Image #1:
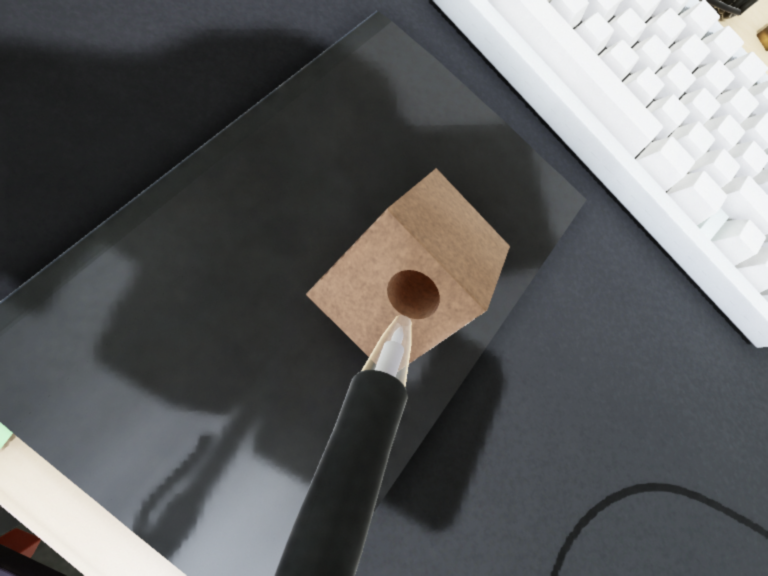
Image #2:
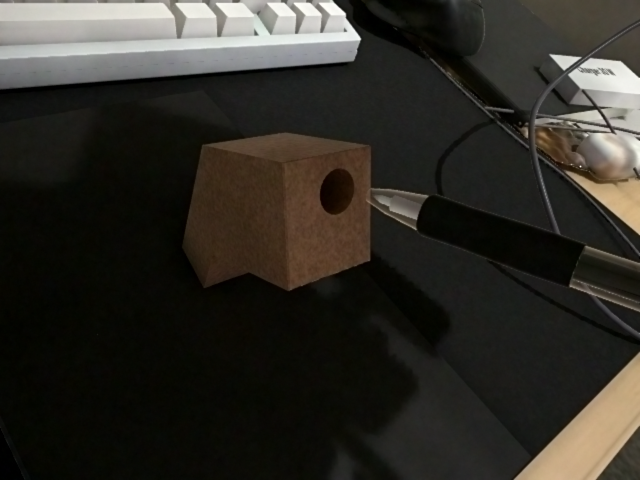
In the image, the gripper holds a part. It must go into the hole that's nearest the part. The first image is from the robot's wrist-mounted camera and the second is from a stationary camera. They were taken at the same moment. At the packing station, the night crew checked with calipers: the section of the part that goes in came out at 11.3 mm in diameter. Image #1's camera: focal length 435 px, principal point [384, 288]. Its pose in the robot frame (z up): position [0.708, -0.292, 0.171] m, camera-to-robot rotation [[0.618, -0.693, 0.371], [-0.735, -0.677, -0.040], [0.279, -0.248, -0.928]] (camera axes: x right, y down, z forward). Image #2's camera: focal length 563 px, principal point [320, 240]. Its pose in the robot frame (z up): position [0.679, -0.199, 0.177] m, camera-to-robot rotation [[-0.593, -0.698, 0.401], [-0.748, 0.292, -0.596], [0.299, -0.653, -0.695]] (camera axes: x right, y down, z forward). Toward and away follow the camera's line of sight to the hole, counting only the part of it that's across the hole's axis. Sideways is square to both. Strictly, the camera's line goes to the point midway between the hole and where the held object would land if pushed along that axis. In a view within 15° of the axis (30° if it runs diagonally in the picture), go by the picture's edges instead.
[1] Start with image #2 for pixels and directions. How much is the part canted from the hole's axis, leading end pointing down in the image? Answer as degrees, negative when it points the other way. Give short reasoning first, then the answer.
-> Leading end at [369, 194]
50 mm back along its center line: [555, 258]
If it were straight, that would be at [541, 236]
The difference has a component of 18.7 px down in the image
At about 4.56 px/mm, that's 18.7 / 4.56 = 4.1 mm
Its rear end leans asin(4.1 / 50) = 5° that way, so its leading end points up in the image
=> -5

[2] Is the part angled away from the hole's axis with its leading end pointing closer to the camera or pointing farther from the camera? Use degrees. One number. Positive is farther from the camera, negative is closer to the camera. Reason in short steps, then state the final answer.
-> If it were straight, the part would be seen about 48° from end-on
It's seen about 65° from end-on
Its rear end leans 65 - 48 = 17° farther from the camera, so its leading end points closer to the camera
=> -17

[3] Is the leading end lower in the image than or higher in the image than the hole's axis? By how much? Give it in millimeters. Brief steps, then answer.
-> Leading end at [369, 194], hole at [337, 191]
Gap along the axis ≈ 11.3 mm
Pushed straight in, it lands at [340, 187]
Its miss has a component of 4.6 px up in the image
Scale that way ≈ 3.5 px/mm
Offset = 4.6 / 3.5 = 1.3 mm
=> 1.3 mm higher

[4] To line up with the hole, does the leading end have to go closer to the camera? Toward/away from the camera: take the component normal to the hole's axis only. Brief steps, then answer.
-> Image #2: leading end at [369, 194], hole at [337, 191]
Image #1: leading end at [403, 320], hole at [412, 295]
Let g be the gap along the axis, d the offset away from image #2's camera, and s the offset downward in image #2
s ≈ -1.3 mm
In image #2 it looks 8.6 mm out along the axis: 0.7 g + 0.71 d = 8.6
In image #1 it looks 1.4 mm across the axis (right is positive): 0.83 d - 0.56 s = 1.4
Solving: g = 11.5 mm, d = 0.8 mm
=> yes

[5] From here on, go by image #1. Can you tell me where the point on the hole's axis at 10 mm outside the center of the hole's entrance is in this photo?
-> [398, 315]

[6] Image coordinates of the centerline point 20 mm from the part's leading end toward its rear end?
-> [376, 398]

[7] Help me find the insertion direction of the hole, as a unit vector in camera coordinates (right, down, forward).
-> [0.37, -0.45, 0.82]

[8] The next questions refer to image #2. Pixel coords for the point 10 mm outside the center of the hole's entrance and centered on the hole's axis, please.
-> [362, 198]

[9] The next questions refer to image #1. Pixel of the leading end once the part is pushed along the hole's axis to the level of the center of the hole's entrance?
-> [418, 296]

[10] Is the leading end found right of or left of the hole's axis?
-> right

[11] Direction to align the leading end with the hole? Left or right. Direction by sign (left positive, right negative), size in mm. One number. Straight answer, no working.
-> +1.4
